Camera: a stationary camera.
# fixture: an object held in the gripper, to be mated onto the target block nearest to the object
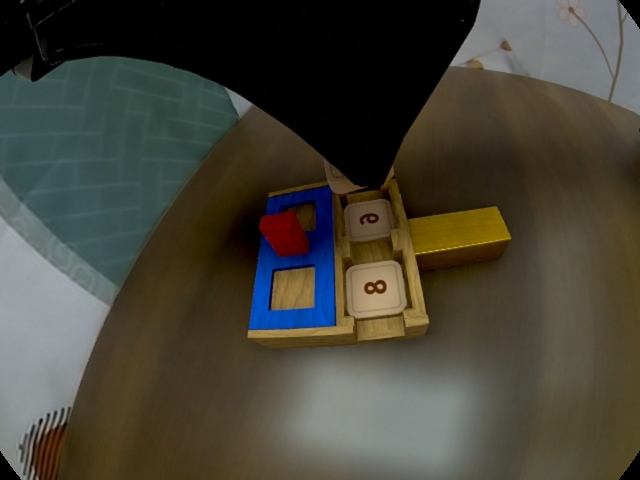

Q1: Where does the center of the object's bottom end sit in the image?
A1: (358, 167)
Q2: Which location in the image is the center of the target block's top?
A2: (368, 219)
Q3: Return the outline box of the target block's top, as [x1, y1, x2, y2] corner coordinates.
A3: [342, 196, 398, 243]
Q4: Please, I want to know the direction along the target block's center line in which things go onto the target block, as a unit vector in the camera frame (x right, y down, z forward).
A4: [0.26, 0.56, 0.79]
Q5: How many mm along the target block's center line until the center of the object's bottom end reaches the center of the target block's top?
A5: 37.5 mm
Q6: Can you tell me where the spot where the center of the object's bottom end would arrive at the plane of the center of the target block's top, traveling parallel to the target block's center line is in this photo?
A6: (368, 219)
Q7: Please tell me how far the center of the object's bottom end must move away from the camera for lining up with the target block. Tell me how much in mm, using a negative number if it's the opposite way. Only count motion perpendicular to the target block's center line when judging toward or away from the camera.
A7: 0.0
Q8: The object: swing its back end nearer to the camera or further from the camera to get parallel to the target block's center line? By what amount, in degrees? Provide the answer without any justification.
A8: further, 0.5°
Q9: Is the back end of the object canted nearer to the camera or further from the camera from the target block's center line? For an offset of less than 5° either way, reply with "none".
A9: none
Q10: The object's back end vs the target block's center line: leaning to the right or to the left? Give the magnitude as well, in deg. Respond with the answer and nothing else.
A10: left, 3.9°
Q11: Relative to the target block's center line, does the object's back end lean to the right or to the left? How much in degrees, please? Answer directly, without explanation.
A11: left, 3.9°
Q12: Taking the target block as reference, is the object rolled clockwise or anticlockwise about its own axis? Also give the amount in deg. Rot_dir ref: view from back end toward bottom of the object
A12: anticlockwise, 5.3°
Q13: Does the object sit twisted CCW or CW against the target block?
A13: It sits twisted 5.3° CCW.
